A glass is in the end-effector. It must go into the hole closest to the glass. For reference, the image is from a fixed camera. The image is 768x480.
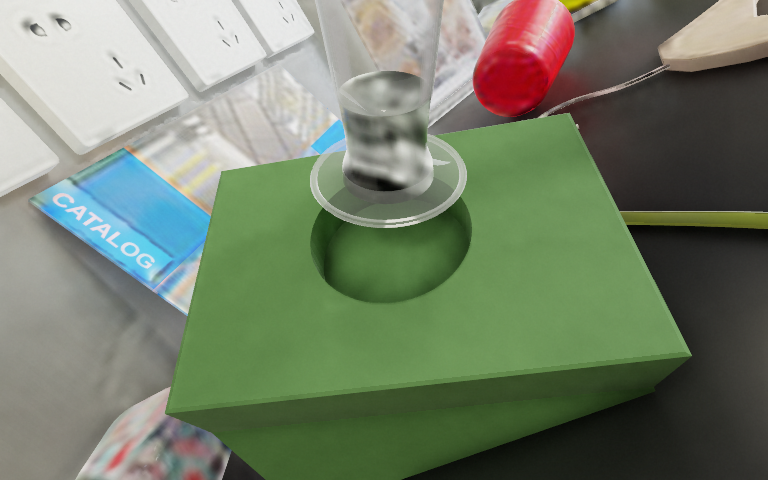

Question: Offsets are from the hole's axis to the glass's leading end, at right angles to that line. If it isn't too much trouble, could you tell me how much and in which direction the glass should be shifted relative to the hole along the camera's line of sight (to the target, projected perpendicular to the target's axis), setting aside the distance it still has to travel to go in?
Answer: 13.2 mm toward the camera
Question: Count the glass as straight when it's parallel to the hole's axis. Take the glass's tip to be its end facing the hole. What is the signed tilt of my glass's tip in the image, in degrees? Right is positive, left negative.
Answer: -8°
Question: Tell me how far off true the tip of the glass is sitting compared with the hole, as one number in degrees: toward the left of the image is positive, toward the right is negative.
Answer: 8°
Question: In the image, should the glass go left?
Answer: Yes
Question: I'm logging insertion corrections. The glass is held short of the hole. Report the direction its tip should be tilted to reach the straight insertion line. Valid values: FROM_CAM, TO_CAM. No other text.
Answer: FROM_CAM
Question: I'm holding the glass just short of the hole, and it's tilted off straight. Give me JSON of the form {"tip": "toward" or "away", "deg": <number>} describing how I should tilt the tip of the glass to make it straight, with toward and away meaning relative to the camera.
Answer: {"tip": "away", "deg": 7}
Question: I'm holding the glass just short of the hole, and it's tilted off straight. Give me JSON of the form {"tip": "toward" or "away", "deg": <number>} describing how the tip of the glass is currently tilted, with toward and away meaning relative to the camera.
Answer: {"tip": "toward", "deg": 7}
